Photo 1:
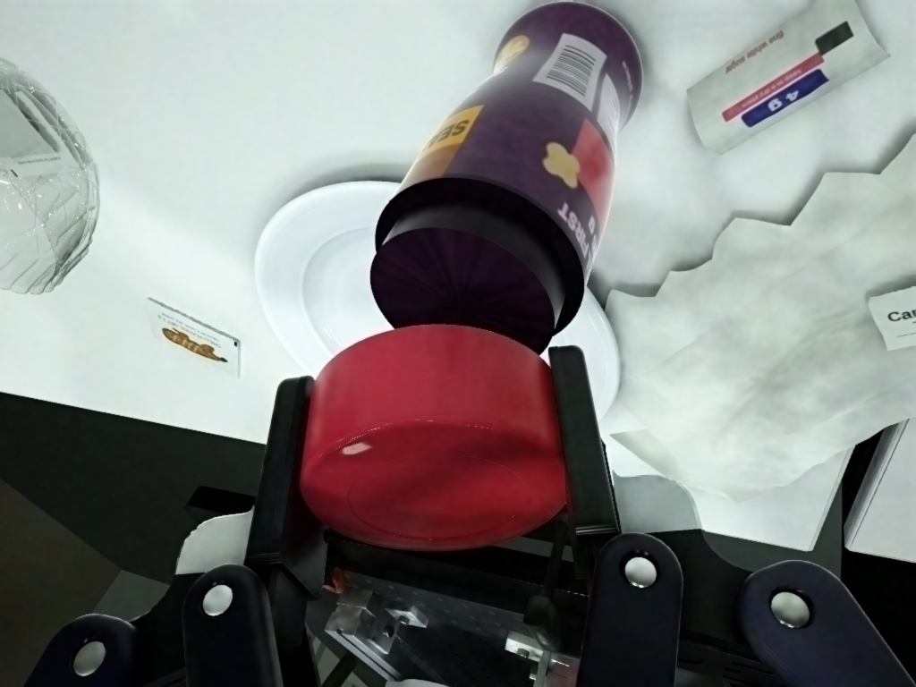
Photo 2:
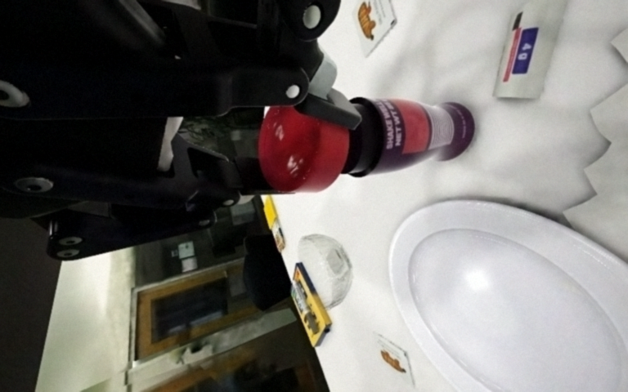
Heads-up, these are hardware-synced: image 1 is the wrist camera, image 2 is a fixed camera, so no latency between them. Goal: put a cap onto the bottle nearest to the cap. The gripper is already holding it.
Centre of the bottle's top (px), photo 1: (459, 306)
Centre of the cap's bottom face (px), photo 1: (436, 406)
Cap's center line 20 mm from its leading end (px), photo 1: (438, 497)
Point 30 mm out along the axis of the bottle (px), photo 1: (407, 415)
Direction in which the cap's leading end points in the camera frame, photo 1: [-0.03, -0.75, 0.66]
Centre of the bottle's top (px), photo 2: (340, 140)
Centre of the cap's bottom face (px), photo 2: (312, 148)
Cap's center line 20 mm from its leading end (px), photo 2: (283, 142)
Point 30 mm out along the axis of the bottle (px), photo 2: (295, 143)
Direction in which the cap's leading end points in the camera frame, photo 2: [0.71, -0.01, 0.71]
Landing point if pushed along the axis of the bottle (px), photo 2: (345, 145)
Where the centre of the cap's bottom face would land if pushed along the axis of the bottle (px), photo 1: (471, 327)
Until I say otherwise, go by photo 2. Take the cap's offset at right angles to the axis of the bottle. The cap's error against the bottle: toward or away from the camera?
Toward
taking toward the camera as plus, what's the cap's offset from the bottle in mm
+6 mm
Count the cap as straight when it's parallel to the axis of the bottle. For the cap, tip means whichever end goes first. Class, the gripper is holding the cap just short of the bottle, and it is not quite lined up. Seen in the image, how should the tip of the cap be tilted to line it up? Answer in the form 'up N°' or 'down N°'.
up 12°
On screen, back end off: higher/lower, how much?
Higher, 12°
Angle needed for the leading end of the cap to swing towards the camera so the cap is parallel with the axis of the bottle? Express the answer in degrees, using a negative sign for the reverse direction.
17
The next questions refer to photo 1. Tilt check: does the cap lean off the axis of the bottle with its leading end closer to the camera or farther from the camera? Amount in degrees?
Farther, 7 degrees
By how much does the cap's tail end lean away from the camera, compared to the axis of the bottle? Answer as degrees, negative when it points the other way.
-7
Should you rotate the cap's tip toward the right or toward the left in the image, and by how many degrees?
Toward the right, 20°
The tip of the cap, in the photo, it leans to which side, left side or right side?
left
